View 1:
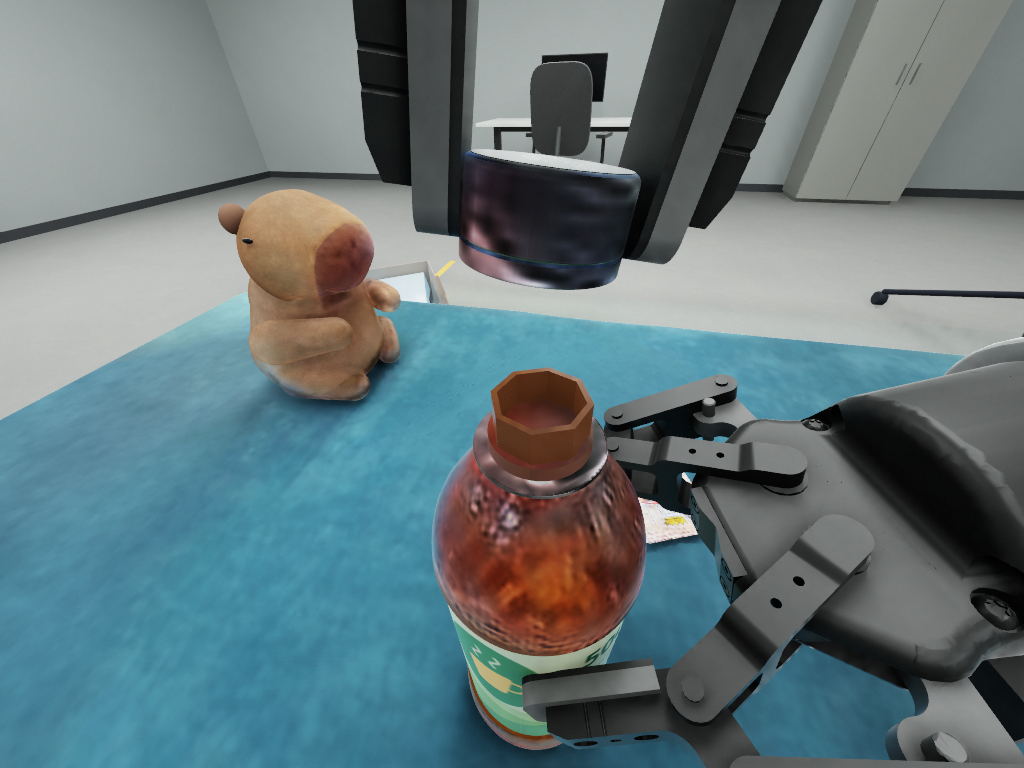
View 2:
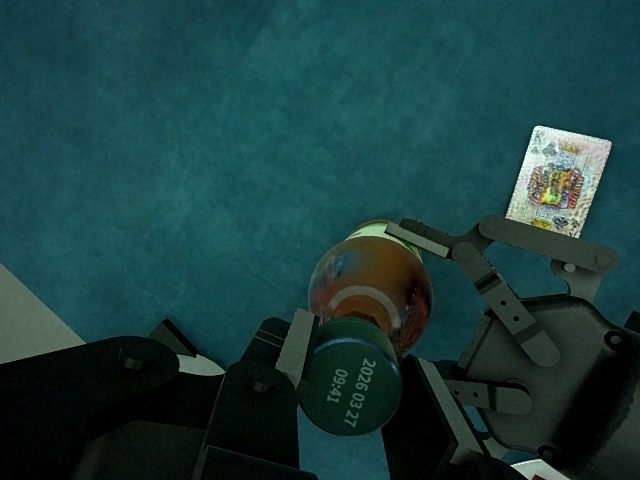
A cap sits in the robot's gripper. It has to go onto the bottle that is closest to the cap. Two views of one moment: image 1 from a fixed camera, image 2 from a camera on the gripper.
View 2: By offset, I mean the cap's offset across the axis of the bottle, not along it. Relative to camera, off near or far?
Near

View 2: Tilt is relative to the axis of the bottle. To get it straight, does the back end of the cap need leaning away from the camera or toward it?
Away from the camera

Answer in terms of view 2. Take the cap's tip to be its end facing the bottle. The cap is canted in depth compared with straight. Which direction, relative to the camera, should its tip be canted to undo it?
Toward the camera

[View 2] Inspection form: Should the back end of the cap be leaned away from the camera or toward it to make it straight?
The back end should be leaned 2° away from the camera.

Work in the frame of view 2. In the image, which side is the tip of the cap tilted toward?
Left
